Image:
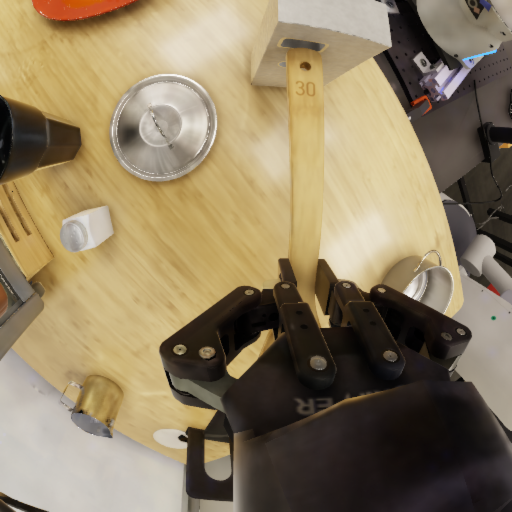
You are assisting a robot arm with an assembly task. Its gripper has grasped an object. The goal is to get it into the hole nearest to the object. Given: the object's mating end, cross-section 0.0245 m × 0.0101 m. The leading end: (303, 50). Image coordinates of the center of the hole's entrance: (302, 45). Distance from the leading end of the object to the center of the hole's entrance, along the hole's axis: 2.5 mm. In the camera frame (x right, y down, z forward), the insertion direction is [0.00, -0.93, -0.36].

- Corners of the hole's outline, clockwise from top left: (284, 38), (326, 44), (319, 51), (279, 46)
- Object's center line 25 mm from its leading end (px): (304, 79)
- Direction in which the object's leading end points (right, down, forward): [0.01, -0.98, -0.22]
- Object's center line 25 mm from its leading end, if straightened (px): (303, 80)
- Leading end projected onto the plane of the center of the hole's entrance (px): (303, 47)

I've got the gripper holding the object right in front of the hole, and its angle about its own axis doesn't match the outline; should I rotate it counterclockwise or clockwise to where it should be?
Rotate it 7° clockwise.

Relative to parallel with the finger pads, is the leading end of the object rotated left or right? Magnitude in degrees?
0°

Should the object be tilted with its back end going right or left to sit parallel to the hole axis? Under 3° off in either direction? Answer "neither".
neither

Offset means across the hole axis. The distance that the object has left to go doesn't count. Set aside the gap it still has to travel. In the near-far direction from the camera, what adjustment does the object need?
Move it nearer the camera.

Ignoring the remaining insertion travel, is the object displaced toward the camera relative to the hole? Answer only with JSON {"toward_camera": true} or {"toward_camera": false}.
{"toward_camera": false}

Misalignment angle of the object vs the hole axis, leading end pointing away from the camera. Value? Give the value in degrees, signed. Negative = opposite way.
+8
